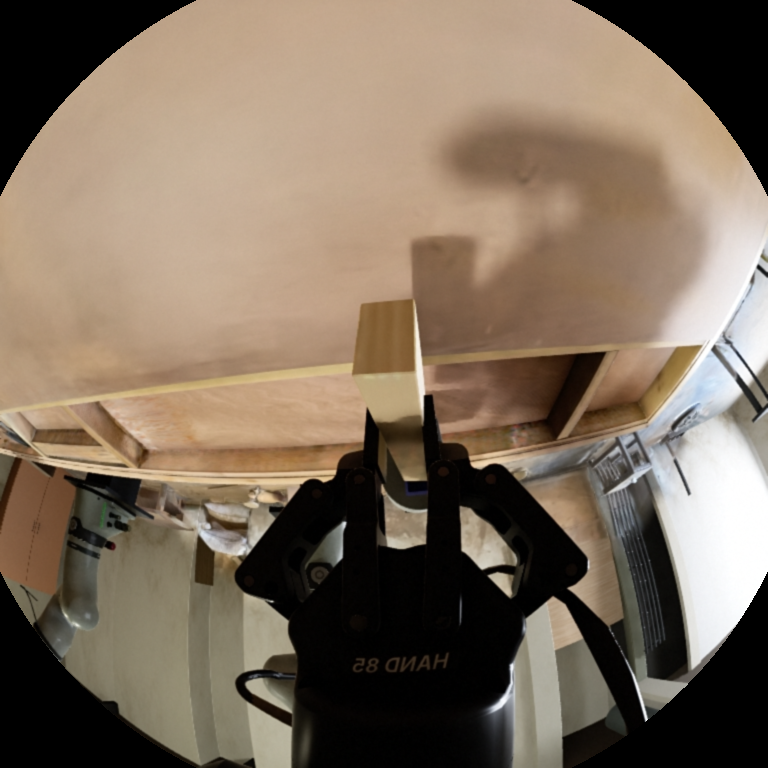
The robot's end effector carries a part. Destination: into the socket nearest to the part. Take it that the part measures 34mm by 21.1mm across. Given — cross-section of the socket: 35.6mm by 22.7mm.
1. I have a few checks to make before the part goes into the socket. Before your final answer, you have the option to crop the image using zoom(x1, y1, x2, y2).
zoom(360, 370, 500, 510)
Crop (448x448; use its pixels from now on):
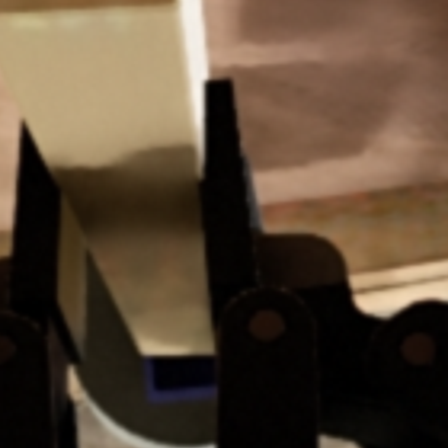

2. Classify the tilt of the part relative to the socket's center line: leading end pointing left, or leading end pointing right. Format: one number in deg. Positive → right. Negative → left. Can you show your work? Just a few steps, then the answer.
Leading end at (182, 292)
50 mm back along its center line: (167, 230)
If it were straight, that would be at (194, 240)
The difference has a component of 25.7 px left
At about 4.68 px/mm, that's 25.7 / 4.68 = 5.5 mm
Its rear end leans asin(5.5 / 50) = 6° that way, so its leading end points right
So: 6

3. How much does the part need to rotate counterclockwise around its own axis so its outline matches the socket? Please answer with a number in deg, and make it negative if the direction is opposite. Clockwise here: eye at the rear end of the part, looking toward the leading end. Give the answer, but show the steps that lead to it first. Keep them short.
Across its leading end, its midline runs from (142, 293) to (222, 291)
Matched to the socket, that would run from (142, 296) to (222, 287)
So it's rolled about 5° clockwise
So: 5

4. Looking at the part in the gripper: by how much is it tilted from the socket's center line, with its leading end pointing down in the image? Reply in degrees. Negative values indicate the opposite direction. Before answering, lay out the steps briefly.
Leading end at (182, 292)
50 mm back along its center line: (167, 230)
If it were straight, that would be at (194, 240)
The difference has a component of 11.2 px up in the image
At about 4.48 px/mm, that's 11.2 / 4.48 = 2.5 mm
Its rear end leans asin(2.5 / 50) = 3° that way, so its leading end points down in the image
So: 3

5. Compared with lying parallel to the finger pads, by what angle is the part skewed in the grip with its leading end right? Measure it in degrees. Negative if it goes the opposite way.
0

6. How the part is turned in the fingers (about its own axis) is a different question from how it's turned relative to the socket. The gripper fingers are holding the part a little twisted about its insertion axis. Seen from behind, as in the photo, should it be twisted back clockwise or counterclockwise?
Counterclockwise

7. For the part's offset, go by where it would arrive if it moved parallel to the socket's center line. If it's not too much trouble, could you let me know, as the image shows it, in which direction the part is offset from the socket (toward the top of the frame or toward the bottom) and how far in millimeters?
Toward the top of the frame, 5.8 mm

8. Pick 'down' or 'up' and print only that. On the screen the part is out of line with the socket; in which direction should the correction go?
down

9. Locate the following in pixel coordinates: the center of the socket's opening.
(190, 324)

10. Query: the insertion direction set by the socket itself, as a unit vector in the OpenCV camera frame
[0.06, 0.47, 0.88]

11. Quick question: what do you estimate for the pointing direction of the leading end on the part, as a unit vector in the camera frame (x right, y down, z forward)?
[0.17, 0.51, 0.85]

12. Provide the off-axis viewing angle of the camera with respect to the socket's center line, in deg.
11°

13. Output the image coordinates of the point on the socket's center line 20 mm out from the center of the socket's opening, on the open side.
(194, 310)

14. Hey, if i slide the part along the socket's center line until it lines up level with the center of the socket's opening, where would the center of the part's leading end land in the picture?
(179, 304)

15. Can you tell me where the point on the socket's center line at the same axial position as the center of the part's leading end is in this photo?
(193, 313)
